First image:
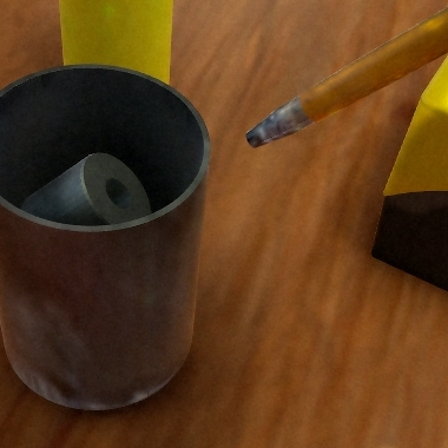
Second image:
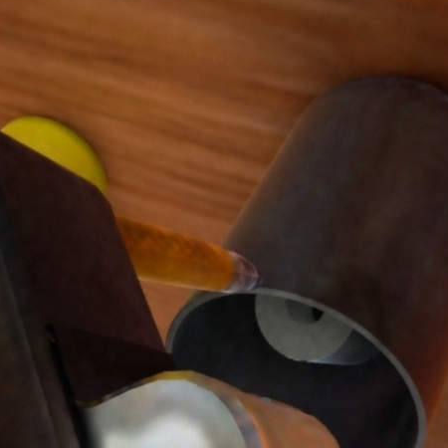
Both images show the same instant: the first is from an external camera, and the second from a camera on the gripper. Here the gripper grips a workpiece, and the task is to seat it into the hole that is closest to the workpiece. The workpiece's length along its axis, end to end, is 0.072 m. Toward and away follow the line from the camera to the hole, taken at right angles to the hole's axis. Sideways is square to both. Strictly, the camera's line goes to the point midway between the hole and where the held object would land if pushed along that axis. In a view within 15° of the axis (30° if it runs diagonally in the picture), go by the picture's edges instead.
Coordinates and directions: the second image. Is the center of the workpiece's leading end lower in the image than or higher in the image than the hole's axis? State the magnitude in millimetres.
Higher, 2.3 mm
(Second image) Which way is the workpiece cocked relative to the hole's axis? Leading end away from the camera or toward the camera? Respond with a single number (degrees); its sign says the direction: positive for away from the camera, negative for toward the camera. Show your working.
If it were straight, the workpiece would be seen about 27° from end-on
It's seen about 23° from end-on
Its back end leans 27 - 23 = 4° toward the camera, so its leading end points away from the camera
=> 4
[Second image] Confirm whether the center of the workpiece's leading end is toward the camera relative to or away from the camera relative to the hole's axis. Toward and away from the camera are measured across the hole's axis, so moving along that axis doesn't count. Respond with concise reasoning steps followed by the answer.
The second image: leading end at (252,277), hole at (305,303)
The first image: leading end at (251,140), hole at (118,193)
Let g be the gap along the axis, d the offset away from the second image's camera, and s the offset downward in the second image
s ≈ -2.3 mm
In the second image it looks 7.7 mm out along the axis: 0.41 g + 0.91 d + 0.01 s = 7.7
In the first image it looks 24.8 mm out along the axis: 0.84 g + 0.48 d - 0.26 s = 24.8
Solving: g = 32.3 mm, d = -6.1 mm
=> Toward
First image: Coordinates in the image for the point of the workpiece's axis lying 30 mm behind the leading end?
(394,59)
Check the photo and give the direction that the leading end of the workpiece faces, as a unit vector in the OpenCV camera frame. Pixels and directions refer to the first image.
[-0.80, 0.38, 0.47]
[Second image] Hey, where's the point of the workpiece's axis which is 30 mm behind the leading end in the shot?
(151,254)
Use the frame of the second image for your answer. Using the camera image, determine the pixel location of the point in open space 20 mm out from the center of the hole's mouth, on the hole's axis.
(250,293)
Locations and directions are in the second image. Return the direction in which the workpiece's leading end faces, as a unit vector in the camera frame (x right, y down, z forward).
[0.47, 0.18, 0.87]
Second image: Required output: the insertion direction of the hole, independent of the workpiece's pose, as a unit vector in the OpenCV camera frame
[0.53, 0.18, 0.83]
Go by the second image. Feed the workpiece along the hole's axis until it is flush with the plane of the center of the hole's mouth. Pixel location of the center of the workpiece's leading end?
(341,296)
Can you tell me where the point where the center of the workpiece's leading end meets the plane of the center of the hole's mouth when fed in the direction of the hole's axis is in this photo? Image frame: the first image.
(123,221)
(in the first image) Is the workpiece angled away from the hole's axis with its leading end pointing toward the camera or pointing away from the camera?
Away
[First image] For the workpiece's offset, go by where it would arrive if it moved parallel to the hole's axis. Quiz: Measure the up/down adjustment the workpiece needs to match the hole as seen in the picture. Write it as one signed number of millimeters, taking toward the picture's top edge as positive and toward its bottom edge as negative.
+4.9 mm
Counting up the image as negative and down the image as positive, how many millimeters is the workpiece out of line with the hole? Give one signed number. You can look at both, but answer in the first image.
+4.9 mm
